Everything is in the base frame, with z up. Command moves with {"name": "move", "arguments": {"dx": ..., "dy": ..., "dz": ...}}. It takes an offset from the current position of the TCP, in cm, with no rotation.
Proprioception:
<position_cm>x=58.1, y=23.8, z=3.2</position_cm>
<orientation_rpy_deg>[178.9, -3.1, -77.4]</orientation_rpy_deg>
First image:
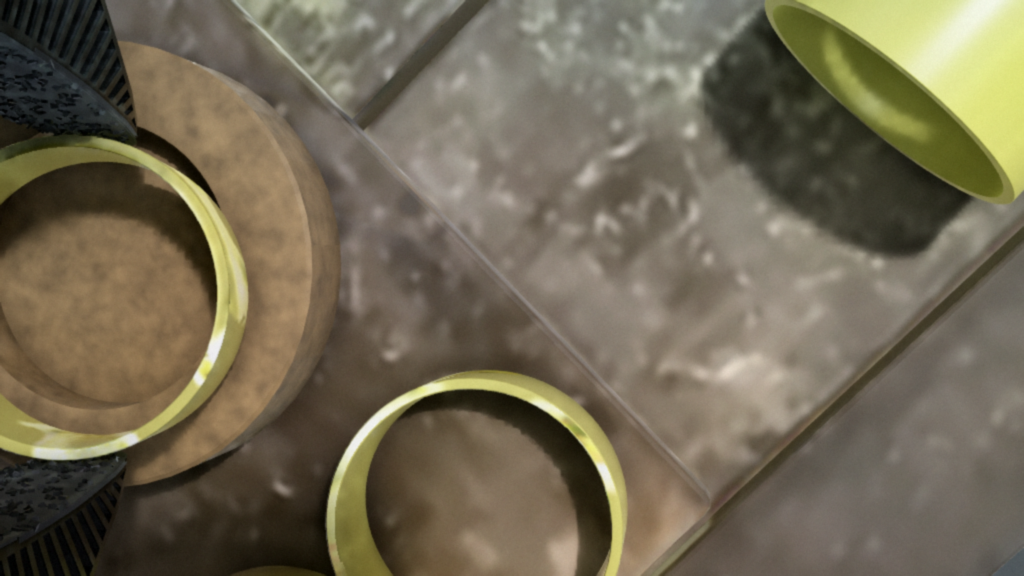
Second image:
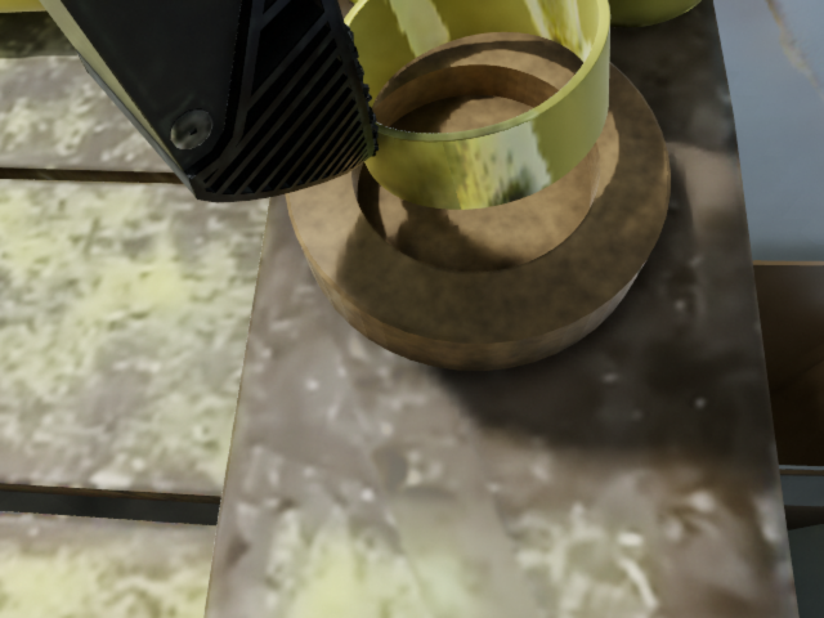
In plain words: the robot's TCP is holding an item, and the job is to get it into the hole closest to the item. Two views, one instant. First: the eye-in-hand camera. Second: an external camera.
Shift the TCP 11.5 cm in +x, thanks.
{"name": "move", "arguments": {"dx": 11.5, "dy": 0.0, "dz": 0.0}}
